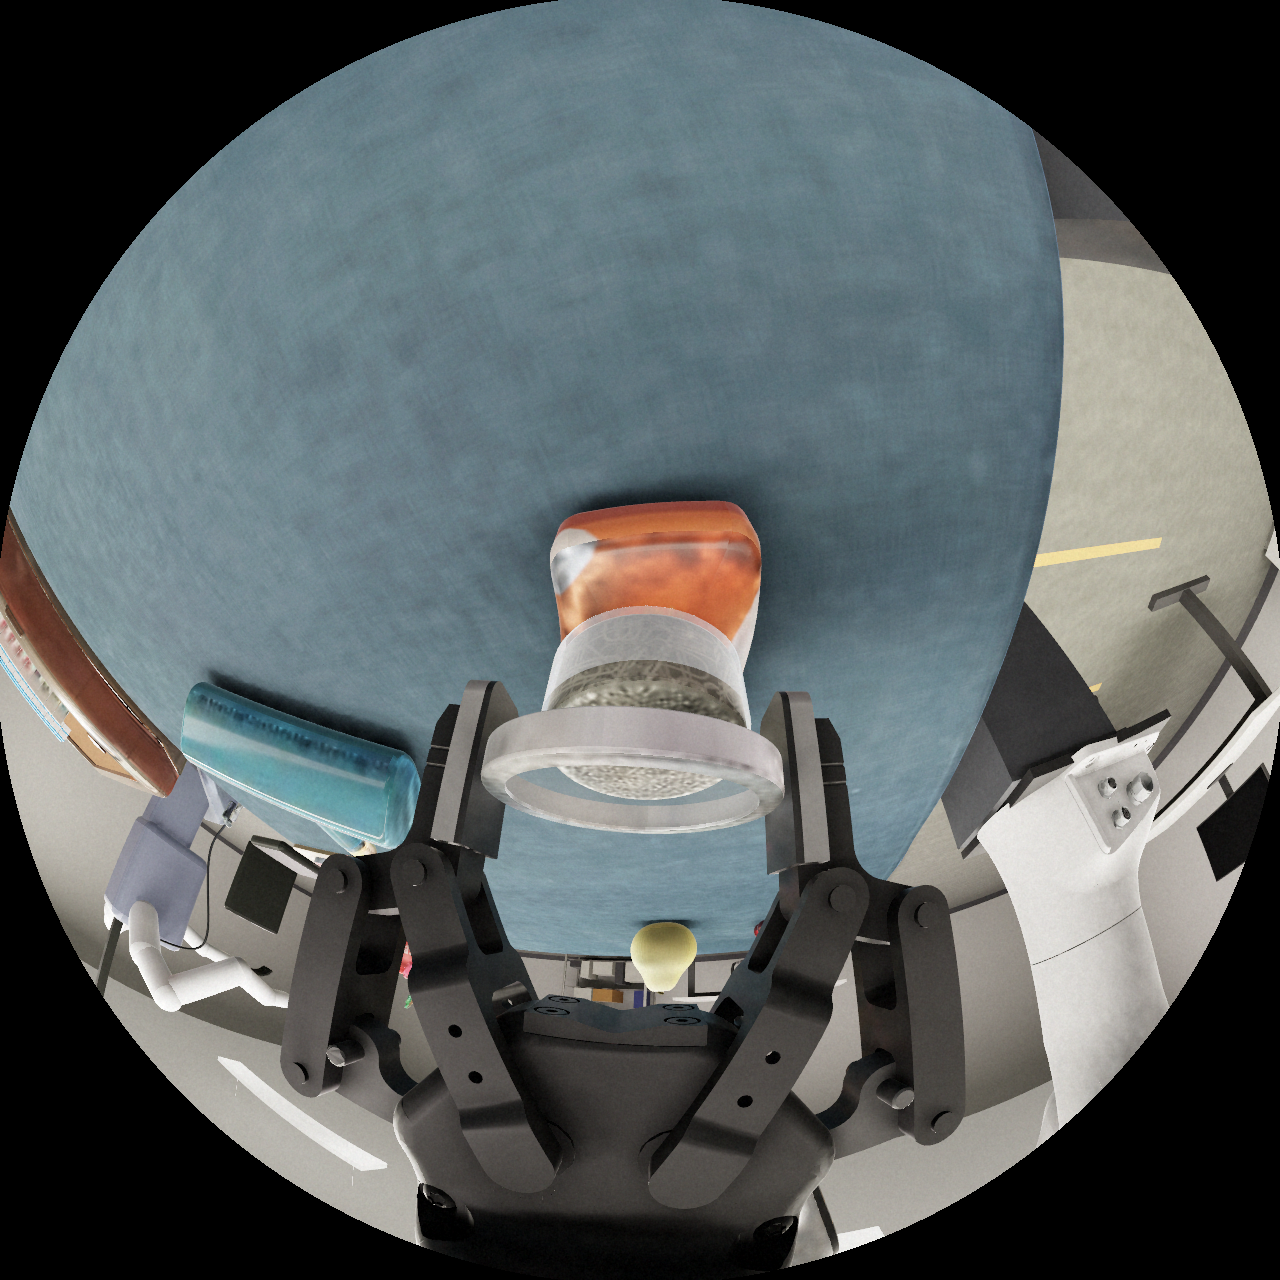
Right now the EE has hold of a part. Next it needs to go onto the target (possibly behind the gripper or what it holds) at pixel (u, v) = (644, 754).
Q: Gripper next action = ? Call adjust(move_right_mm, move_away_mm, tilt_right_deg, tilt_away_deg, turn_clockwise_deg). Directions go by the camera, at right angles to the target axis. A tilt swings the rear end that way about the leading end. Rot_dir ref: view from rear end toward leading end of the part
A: adjust(2.3, 18.9, 1, -13, 0)
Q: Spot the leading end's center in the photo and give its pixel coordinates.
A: (633, 771)
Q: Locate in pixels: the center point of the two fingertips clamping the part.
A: (636, 711)
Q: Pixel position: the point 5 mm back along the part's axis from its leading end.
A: (632, 793)
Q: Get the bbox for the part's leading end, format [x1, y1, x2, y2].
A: [487, 705, 781, 806]
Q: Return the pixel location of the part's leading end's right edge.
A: (775, 774)
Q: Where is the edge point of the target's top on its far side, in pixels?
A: (641, 801)
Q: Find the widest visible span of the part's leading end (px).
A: 295
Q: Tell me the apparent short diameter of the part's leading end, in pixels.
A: 100
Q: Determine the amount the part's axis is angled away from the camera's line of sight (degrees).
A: 71.6
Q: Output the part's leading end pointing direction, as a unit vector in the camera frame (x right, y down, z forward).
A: [0.05, -0.81, 0.58]
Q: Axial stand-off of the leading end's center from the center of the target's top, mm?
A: 17.2 mm
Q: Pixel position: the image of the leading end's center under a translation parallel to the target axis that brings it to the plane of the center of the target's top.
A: (636, 709)
